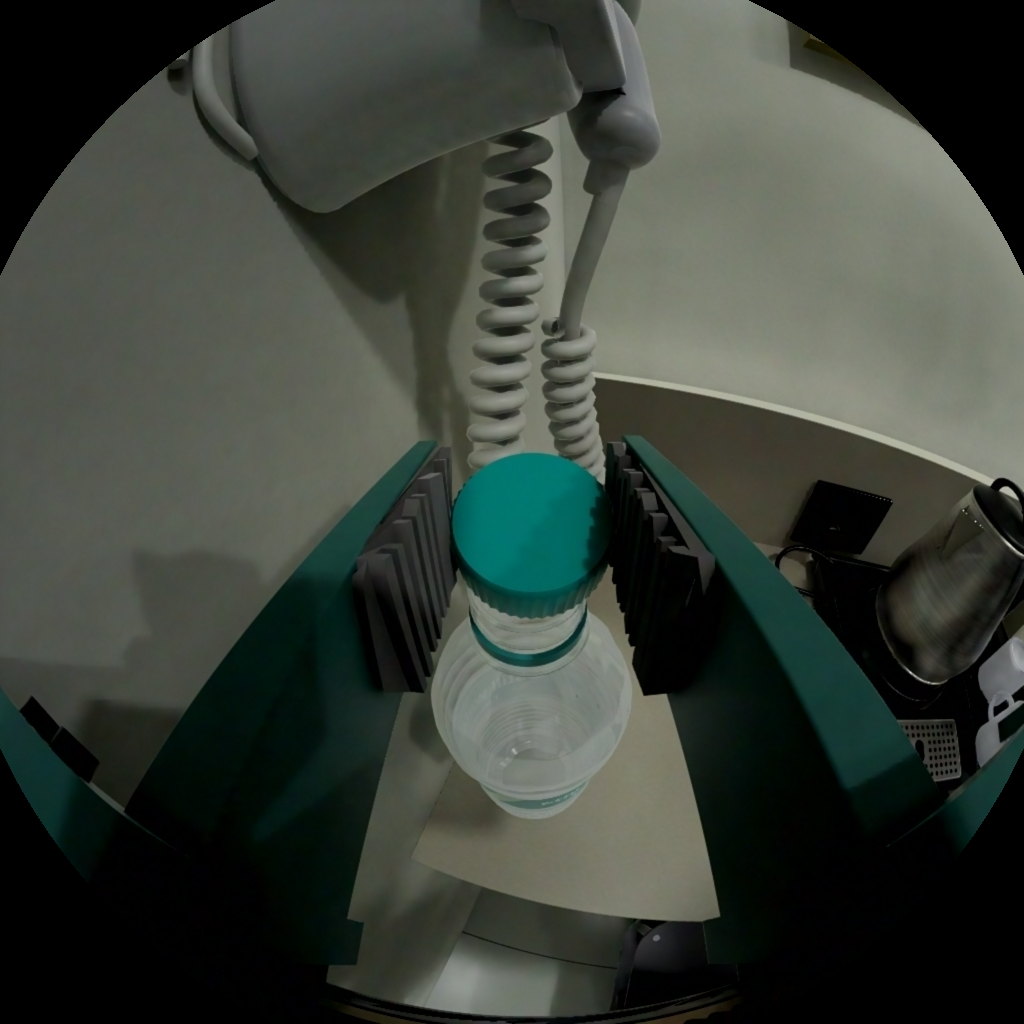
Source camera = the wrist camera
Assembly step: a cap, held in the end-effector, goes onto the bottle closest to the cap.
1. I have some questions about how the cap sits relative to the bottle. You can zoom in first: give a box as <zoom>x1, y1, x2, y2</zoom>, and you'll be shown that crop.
<zoom>400, 460, 650, 710</zoom>
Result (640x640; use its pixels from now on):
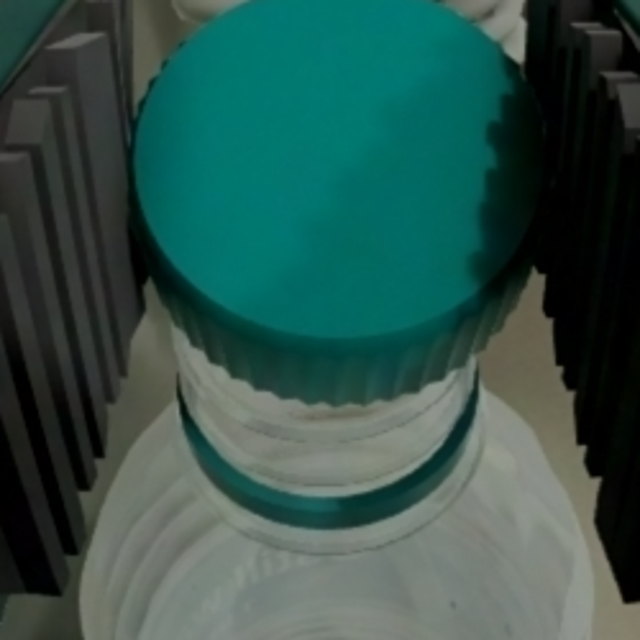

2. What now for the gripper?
Tilt the cap's top 17° away from the camera, pivoting on its leading end. Shift the cap 2 mm left. Then slide it straight on.
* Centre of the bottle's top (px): (324, 304)
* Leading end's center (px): (340, 216)
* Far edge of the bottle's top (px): (321, 194)
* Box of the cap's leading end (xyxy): [145, 55, 535, 408]
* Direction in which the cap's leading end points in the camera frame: [0.05, 0.52, 0.85]
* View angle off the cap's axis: 26°
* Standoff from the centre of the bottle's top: 12 mm
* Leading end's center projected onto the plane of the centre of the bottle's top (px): (342, 307)
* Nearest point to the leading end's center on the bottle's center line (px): (319, 213)
